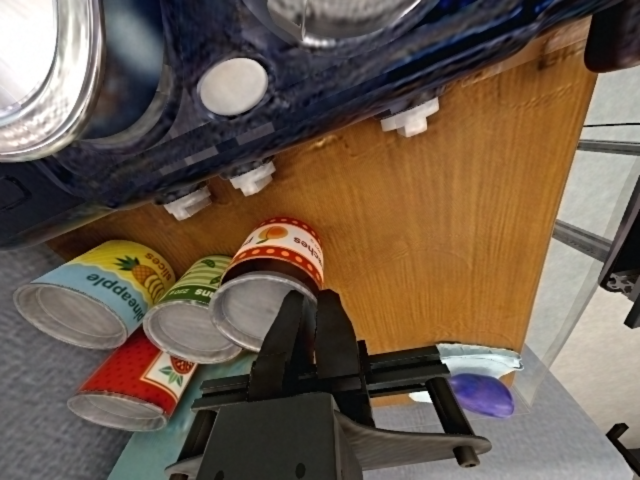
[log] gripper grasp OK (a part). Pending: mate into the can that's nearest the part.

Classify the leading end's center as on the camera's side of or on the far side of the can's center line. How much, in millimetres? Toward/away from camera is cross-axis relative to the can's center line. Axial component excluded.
Far side, 4 mm
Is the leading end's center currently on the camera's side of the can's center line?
No
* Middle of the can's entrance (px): (271, 298)
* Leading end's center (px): (270, 308)
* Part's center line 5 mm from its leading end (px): (268, 315)
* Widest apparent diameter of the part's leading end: 99 px
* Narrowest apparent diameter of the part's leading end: 67 px
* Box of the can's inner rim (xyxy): [221, 257, 321, 329]
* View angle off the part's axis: 50.3°
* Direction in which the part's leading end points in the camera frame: [0.01, -0.49, 0.87]
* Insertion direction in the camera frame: [0.02, -0.50, 0.87]
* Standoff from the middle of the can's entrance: 5 mm
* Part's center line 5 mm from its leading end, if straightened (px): (268, 315)
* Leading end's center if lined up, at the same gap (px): (269, 304)
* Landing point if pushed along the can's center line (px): (272, 302)
